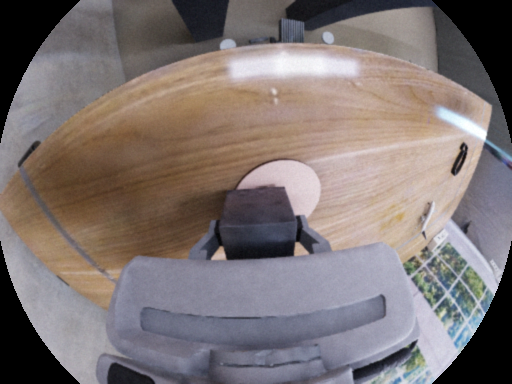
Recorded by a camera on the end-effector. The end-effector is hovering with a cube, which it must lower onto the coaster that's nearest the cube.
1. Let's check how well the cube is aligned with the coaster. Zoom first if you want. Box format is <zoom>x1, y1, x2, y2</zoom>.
<zoom>160, 60, 390, 290</zoom>
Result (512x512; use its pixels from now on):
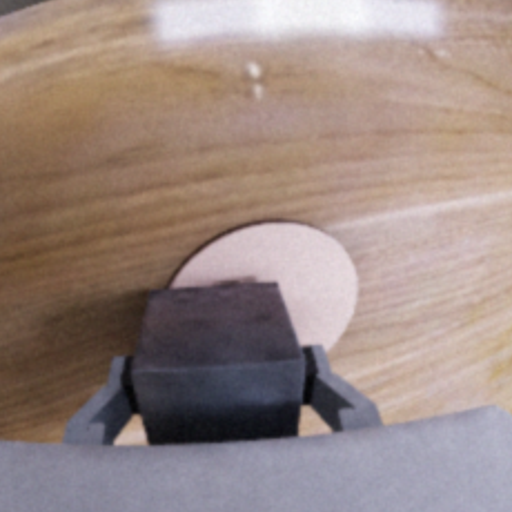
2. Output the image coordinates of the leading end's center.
(217, 340)
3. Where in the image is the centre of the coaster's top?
(264, 319)
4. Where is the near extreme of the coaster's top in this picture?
(234, 231)
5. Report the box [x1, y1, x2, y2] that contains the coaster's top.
[158, 223, 358, 390]
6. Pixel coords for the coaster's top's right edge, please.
(358, 280)
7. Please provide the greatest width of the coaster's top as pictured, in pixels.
209 px
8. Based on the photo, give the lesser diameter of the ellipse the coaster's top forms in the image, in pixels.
155 px
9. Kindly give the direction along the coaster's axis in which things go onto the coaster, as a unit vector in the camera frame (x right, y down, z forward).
[-0.20, -0.57, 0.80]
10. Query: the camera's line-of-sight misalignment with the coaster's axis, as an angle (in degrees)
43°
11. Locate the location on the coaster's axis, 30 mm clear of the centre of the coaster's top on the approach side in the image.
(285, 364)
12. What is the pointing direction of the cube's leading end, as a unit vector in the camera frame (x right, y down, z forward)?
[-0.02, -0.47, 0.88]
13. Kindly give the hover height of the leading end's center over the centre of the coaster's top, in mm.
8.4 mm
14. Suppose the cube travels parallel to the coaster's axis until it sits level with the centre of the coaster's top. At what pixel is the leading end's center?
(213, 328)
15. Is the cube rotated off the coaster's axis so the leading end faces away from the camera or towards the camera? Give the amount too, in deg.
Away, 10°
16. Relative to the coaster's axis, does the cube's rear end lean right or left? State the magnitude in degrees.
Left, 7°
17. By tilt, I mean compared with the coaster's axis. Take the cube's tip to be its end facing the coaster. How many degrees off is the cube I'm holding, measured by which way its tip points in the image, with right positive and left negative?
7°
